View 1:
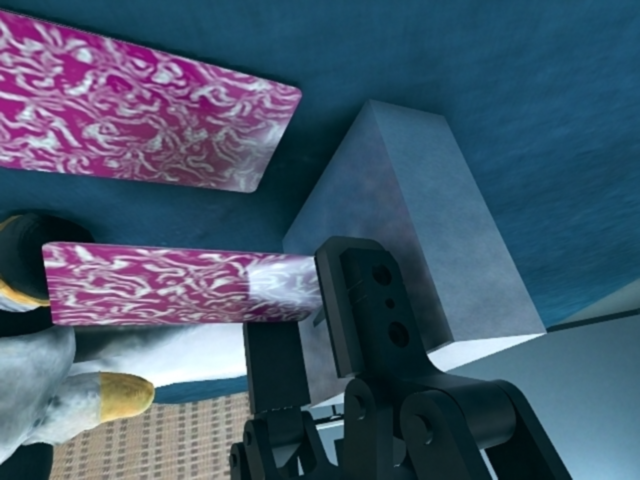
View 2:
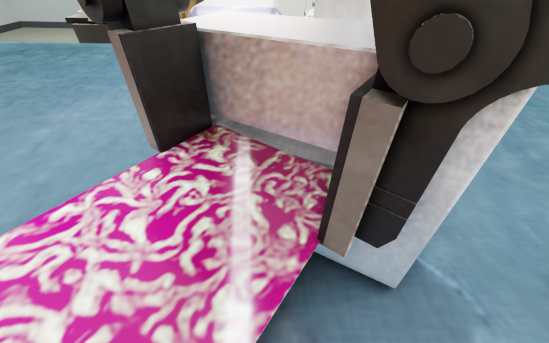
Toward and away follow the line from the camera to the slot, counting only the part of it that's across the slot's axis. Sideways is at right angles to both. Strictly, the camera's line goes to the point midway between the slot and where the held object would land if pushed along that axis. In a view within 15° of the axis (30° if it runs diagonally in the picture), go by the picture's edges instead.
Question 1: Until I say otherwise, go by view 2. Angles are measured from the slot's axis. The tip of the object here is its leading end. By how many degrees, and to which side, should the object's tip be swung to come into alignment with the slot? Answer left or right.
5 degrees, left

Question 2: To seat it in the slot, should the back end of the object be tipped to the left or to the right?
right
